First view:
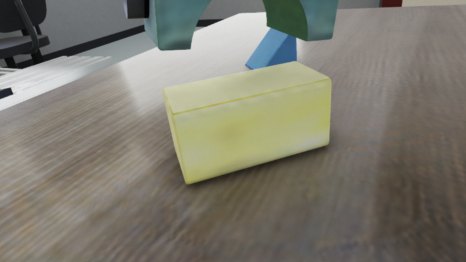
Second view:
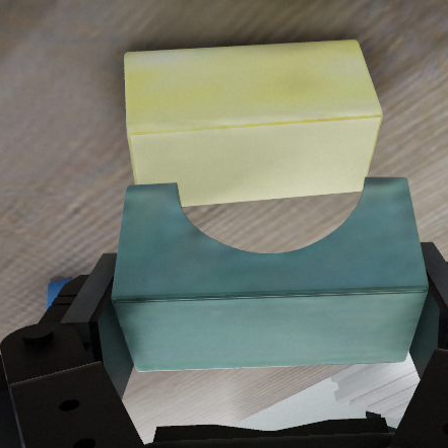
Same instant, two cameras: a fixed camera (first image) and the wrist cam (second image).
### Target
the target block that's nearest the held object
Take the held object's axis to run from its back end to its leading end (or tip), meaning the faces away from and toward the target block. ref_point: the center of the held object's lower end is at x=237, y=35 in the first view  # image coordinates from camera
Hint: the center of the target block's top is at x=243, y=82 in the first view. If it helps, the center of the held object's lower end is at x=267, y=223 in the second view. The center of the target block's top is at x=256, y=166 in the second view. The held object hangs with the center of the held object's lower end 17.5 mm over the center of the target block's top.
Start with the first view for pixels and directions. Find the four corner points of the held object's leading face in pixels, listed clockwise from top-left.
x=143, y=31, x=290, y=25, x=334, y=39, x=159, y=51

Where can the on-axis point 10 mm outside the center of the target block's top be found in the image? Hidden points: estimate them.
x=240, y=56

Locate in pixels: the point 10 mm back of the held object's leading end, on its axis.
x=238, y=5

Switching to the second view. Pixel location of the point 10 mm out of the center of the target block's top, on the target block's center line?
x=262, y=198

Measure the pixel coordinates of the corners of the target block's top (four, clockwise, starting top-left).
x=122, y=134, x=385, y=115, x=366, y=193, x=139, y=213

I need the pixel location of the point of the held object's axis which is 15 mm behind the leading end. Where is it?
x=269, y=276

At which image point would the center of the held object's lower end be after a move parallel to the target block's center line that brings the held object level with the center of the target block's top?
x=257, y=167

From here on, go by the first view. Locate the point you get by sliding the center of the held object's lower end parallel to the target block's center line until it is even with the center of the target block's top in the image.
x=242, y=82

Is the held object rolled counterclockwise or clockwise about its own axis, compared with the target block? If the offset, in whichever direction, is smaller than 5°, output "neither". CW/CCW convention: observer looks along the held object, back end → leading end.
neither

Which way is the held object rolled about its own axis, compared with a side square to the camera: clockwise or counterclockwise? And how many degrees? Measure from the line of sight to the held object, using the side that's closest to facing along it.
23.1° counterclockwise

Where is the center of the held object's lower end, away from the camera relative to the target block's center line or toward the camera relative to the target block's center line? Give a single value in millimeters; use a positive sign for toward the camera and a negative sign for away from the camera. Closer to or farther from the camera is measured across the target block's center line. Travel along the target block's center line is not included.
0.0

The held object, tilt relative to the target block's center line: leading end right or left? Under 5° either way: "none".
left

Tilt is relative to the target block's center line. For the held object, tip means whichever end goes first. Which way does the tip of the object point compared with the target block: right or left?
Left
